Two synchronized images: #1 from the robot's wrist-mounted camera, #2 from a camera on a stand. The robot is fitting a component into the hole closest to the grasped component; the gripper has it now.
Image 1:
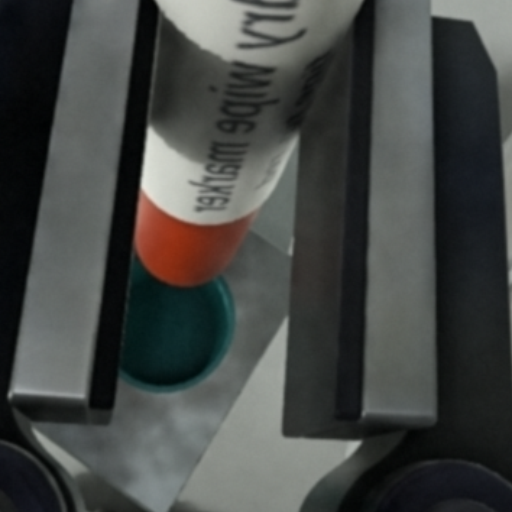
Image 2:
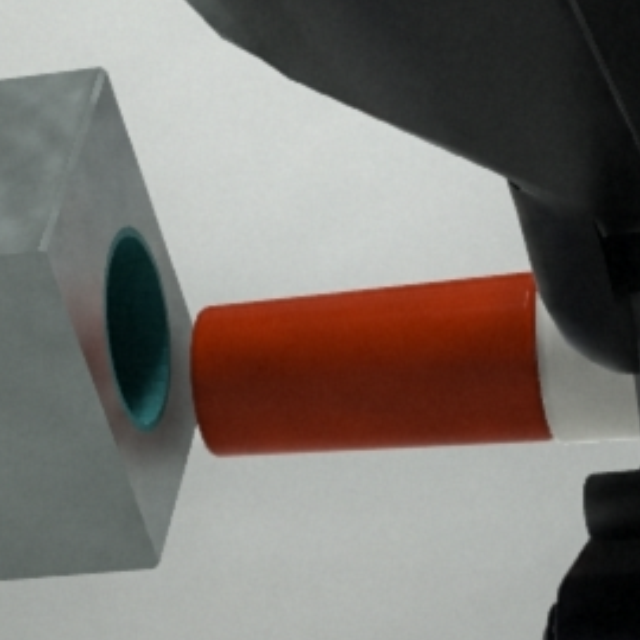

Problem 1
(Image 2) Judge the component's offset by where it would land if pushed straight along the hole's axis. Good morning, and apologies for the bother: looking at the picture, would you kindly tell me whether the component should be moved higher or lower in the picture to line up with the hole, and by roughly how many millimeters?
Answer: Higher, by 6.0 mm

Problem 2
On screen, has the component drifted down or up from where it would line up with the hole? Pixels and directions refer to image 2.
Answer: Down

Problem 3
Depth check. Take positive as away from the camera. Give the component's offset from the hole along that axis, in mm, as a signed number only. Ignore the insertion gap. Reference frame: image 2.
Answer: +10.1

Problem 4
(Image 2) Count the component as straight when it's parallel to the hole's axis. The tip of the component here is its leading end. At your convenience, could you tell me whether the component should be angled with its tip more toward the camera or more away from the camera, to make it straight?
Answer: Away

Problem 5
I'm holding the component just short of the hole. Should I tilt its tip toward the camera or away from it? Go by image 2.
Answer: Away from the camera.
